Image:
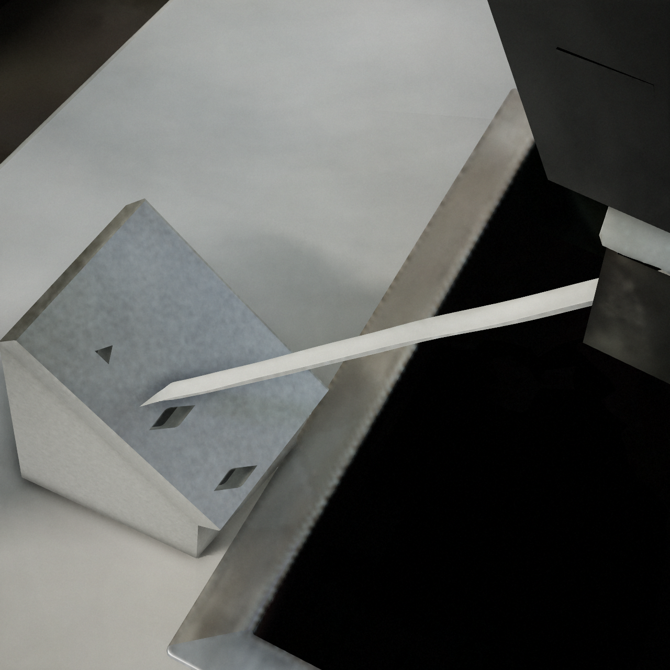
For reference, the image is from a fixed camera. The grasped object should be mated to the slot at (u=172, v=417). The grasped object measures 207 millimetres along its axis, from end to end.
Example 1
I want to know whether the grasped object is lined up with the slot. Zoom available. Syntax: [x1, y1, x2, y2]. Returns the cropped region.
[40, 300, 260, 520]
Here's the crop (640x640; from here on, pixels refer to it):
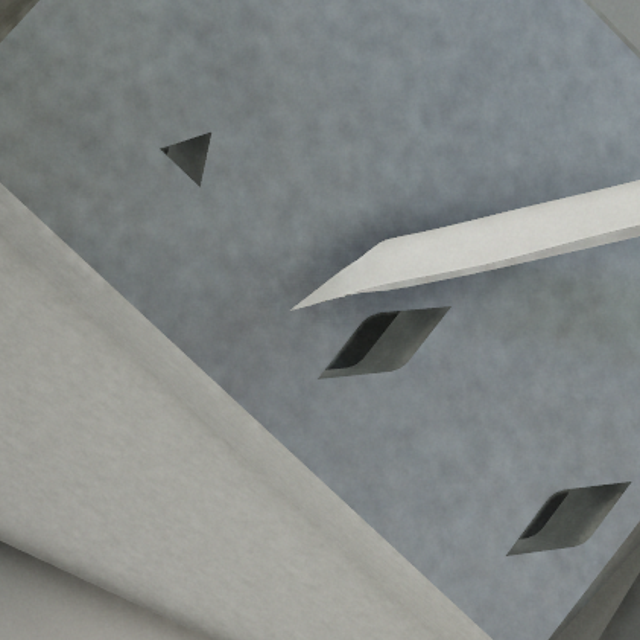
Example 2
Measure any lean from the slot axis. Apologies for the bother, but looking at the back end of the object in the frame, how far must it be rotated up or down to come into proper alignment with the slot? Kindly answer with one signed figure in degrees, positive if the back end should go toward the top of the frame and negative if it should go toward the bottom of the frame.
-8°
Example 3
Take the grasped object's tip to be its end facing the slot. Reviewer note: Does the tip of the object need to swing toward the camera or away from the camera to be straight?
The tip needs to swing 11° away from the camera.
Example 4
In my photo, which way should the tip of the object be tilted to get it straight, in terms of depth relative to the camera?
Away from the camera
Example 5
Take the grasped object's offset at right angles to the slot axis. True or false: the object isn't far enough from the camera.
True
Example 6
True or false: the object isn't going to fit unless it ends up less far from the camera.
False
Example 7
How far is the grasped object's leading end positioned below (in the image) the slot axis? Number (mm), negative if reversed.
-6.0
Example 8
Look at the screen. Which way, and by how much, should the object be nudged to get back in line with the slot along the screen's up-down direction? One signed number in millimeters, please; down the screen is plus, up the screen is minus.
+6.0 mm
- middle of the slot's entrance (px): [385, 342]
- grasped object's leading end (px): [340, 274]
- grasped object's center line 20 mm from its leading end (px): [468, 244]
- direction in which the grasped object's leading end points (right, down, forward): [-0.66, 0.16, 0.73]
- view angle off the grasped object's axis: 34°
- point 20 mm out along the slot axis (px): [473, 347]
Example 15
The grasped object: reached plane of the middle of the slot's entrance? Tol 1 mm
no
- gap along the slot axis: 7.0 mm
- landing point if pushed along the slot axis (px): [311, 273]
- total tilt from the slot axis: 14°
